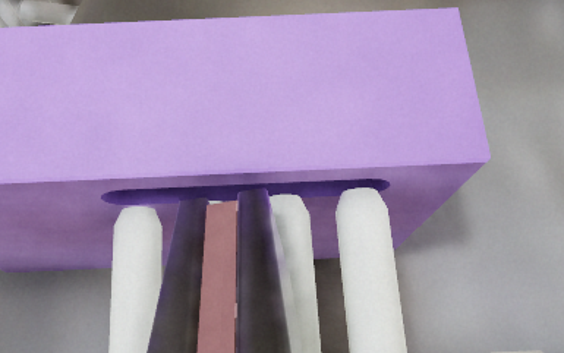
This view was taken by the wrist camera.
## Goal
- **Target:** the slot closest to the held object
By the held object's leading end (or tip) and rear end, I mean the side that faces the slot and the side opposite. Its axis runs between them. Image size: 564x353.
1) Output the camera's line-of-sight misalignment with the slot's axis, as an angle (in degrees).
75 degrees
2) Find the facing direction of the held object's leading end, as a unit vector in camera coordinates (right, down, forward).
[-0.03, -0.89, 0.45]
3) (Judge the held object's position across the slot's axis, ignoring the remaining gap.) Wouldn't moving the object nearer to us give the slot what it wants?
Yes
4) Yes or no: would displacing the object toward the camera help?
Yes
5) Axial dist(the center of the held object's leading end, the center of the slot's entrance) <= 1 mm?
yes
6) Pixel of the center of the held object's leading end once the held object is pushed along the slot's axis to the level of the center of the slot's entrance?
[245, 198]
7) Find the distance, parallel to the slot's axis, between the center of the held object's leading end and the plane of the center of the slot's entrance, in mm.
0.7 mm
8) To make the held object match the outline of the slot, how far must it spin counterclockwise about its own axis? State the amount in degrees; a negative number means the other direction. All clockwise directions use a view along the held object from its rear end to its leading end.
-11
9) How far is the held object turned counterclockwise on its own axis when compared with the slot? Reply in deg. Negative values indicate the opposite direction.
11
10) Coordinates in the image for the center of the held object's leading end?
[245, 201]
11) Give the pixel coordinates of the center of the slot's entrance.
[245, 192]
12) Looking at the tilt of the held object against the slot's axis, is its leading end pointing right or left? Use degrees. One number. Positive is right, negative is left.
1
